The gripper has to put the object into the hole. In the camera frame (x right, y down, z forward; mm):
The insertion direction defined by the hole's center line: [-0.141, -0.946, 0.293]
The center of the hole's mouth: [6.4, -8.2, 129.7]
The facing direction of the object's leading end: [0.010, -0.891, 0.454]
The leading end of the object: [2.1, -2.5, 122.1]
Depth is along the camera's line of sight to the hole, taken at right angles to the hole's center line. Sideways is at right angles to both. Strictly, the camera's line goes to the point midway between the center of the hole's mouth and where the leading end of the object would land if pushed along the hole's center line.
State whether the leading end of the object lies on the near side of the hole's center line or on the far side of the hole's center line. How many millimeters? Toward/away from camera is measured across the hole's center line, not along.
6 mm to the near side
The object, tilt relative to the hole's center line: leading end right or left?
Right
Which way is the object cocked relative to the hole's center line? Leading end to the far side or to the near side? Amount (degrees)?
11° to the far side
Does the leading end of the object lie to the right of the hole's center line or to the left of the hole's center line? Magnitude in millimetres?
5 mm left
